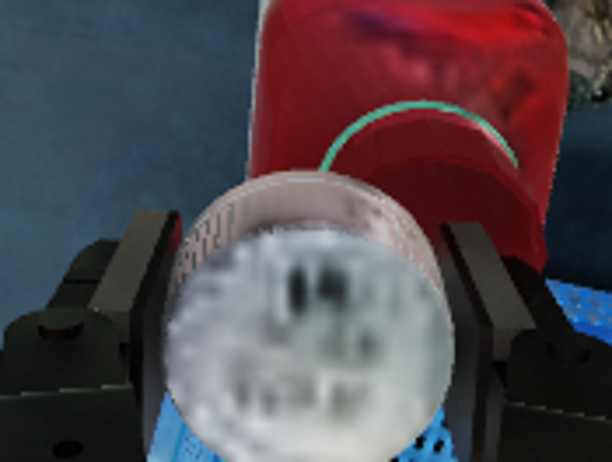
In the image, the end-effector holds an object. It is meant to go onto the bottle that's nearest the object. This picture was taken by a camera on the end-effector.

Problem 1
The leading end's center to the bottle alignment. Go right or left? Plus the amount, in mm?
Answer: Right, 19.9 mm
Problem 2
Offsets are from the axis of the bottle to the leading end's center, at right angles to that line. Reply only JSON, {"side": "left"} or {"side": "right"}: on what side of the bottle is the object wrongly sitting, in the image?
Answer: {"side": "left"}
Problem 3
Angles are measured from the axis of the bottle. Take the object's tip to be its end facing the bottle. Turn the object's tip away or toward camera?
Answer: toward
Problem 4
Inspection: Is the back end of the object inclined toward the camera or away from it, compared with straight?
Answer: The back end is inclined 4° toward the camera.
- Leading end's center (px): (304, 296)
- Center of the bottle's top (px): (433, 255)
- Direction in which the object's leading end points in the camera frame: [0.02, -0.26, 0.97]
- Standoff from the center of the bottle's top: 5.8 mm
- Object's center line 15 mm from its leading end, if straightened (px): (307, 359)
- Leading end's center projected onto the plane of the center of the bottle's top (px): (304, 275)
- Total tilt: 4°
